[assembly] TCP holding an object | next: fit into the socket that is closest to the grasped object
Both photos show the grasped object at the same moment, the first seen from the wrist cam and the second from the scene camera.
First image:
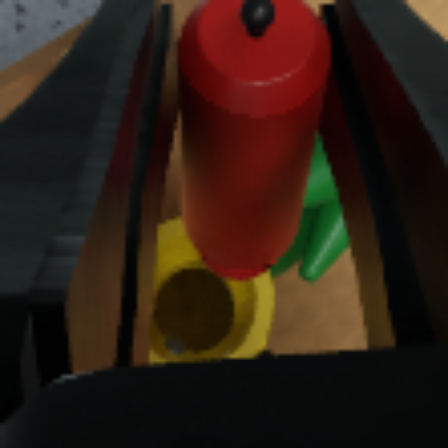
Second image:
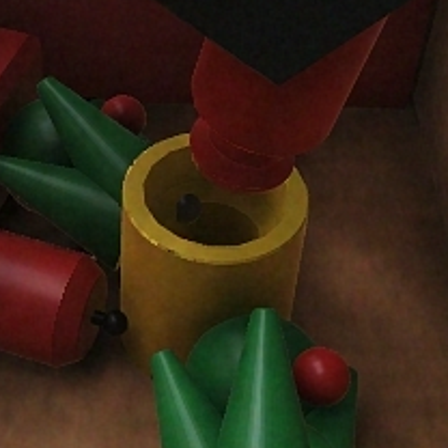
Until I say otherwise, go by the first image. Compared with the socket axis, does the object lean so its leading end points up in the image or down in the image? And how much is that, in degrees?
down, 12°
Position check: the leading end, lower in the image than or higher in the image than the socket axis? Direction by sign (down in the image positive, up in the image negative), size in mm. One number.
-6
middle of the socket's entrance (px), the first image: (194, 298)
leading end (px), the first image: (238, 240)
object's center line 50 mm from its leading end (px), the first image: (254, 46)
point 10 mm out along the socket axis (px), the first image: (195, 288)
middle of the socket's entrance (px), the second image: (215, 192)
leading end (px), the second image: (238, 158)
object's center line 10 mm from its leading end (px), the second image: (262, 100)
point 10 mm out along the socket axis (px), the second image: (221, 134)
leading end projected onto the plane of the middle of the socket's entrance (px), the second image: (229, 239)
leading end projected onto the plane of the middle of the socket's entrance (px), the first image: (234, 257)
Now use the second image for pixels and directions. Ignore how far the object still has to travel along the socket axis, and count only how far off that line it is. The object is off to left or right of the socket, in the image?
Right
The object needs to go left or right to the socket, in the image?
Left
